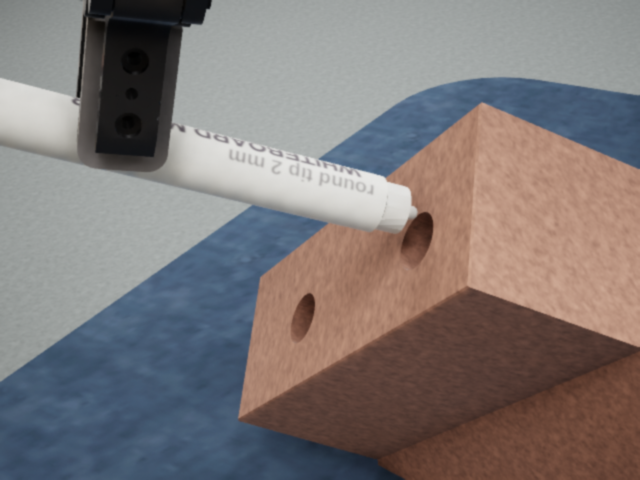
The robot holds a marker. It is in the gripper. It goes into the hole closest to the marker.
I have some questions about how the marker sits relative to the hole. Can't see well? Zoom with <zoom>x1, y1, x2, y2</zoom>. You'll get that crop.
<zoom>190, 50, 530, 390</zoom>
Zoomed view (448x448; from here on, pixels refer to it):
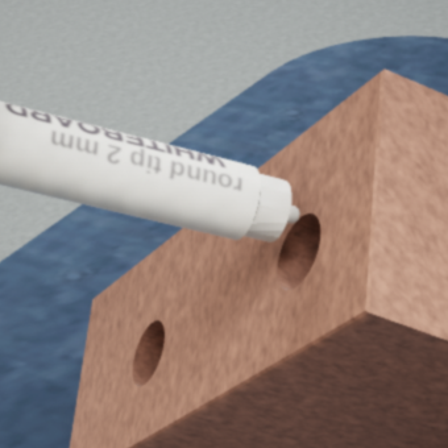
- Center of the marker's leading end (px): x=299, y=216
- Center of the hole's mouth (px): x=298, y=251
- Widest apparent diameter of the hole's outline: 80 px
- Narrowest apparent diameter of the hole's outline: 35 px
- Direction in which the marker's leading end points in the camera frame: [0.92, 0.21, 0.33]
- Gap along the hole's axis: 3 mm
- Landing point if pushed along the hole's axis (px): x=310, y=220
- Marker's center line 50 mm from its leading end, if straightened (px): x=88, y=137

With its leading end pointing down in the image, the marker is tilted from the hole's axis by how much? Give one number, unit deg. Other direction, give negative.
-6

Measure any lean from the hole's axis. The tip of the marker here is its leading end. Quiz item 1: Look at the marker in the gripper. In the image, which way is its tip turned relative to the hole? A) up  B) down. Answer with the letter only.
A

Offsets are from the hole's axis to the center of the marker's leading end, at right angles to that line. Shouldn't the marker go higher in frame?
No

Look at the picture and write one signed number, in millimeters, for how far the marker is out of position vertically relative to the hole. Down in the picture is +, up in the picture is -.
-7 mm

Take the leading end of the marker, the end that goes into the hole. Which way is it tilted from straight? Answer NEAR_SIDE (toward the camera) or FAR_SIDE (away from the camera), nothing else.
NEAR_SIDE
